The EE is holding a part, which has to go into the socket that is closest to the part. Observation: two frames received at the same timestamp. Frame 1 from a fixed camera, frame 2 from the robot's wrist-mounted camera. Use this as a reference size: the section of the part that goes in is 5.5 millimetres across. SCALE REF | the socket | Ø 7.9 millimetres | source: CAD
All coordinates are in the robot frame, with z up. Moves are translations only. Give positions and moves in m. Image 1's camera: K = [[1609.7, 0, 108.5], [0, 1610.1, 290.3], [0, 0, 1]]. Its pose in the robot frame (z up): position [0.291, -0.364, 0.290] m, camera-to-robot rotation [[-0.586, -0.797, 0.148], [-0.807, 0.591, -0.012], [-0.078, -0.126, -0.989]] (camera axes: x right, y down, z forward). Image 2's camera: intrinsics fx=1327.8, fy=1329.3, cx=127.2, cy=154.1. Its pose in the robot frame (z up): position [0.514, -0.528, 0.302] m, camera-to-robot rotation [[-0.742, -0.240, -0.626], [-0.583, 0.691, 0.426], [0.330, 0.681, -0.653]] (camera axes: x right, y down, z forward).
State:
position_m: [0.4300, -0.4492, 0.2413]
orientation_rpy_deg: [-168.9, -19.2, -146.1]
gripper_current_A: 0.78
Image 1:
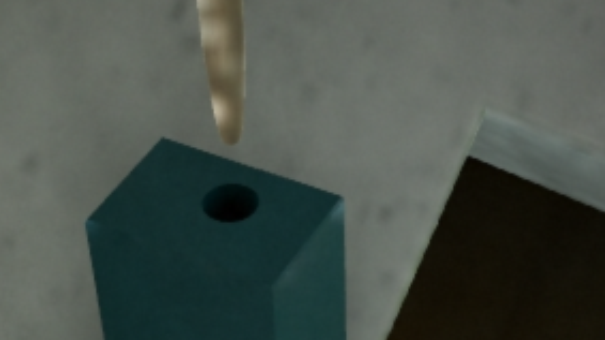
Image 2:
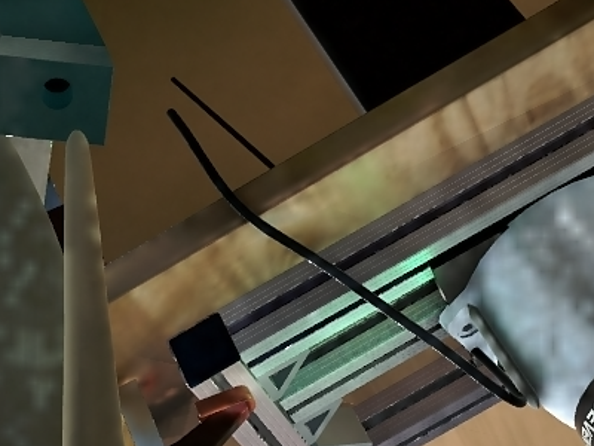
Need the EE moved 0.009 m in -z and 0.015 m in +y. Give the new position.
[0.4300, -0.4342, 0.2323]

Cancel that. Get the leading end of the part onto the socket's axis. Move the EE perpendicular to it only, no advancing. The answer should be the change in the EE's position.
[0.0061, -0.0030, -0.0053]
